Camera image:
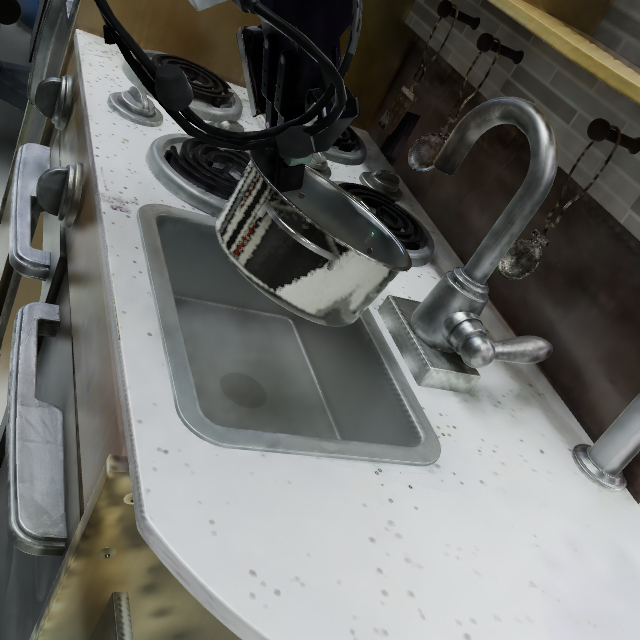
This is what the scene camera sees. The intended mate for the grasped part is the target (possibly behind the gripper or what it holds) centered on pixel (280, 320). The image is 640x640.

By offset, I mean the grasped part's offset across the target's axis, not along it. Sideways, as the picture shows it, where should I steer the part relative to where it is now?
Further right

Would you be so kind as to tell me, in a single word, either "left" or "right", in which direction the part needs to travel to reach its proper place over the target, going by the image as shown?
right

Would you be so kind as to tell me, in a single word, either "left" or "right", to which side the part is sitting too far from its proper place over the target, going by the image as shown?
left

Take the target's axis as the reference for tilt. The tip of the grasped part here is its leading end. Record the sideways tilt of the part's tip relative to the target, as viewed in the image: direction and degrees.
Left, 8°

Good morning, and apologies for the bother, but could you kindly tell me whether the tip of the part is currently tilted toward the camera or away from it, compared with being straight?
Toward

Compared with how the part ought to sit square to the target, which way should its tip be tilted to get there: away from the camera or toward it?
Away from the camera

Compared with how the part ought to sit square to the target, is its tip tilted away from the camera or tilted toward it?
Toward it
